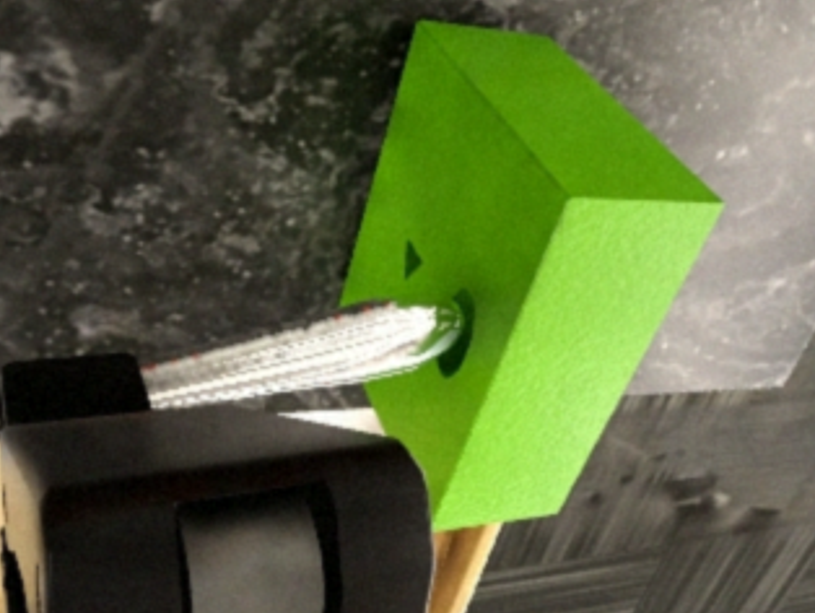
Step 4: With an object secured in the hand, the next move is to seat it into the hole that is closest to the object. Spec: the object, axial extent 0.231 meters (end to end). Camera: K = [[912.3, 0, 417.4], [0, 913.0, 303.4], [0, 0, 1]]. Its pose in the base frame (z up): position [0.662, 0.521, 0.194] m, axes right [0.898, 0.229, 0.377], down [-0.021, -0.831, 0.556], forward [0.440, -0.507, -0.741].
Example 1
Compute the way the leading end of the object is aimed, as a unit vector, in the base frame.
[0.98, 0.01, -0.19]
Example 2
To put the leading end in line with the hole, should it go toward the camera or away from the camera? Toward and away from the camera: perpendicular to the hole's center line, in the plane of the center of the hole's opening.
Away
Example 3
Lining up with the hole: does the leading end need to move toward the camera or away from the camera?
Away
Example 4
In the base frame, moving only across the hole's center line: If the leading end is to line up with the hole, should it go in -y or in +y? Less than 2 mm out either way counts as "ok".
-y
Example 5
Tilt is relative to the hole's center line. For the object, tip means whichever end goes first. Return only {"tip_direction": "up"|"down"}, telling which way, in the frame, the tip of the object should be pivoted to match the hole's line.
{"tip_direction": "down"}
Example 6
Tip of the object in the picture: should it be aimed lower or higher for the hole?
lower
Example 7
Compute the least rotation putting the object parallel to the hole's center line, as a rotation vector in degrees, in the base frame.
[0, -11, -1]
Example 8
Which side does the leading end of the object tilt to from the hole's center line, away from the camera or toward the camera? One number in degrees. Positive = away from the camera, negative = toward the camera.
8.4
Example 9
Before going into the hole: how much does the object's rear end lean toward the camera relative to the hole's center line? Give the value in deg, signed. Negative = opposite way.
8.4
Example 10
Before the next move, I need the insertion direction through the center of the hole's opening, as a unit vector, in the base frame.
[1.00, 0.00, 0.00]
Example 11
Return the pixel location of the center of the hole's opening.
(454, 334)
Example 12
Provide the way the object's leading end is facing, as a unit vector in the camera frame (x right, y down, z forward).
[0.81, -0.13, 0.57]
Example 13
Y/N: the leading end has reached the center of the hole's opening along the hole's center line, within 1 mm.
Yes
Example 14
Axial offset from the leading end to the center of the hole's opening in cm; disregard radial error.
0.05 cm
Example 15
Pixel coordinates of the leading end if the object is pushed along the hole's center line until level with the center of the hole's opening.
(461, 322)
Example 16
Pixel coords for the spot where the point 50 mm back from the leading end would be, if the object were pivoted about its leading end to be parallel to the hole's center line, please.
(247, 329)
